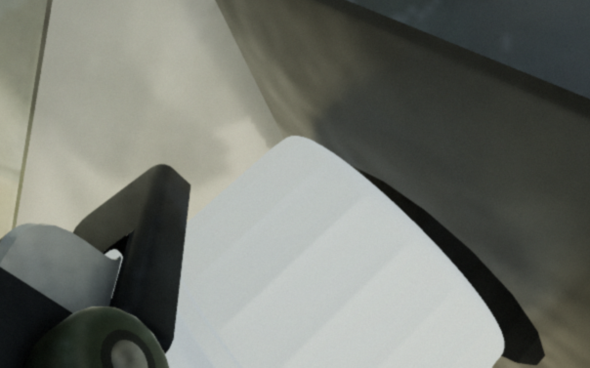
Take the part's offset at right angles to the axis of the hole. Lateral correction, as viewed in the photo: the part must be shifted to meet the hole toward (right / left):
Right
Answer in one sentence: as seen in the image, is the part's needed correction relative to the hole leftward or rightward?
Its needed correction is rightward.
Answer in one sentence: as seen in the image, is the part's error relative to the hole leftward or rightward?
Its error is leftward.
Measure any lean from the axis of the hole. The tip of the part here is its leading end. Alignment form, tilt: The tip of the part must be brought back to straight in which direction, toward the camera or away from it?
The tip must be brought back 5° away from the camera.
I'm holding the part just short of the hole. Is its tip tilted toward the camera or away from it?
Toward the camera.
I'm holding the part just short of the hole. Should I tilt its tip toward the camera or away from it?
Away from the camera.
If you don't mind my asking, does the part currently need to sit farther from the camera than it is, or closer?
farther
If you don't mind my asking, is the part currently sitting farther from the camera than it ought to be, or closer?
closer
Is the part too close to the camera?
Yes.
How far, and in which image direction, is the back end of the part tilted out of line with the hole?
2° to the left
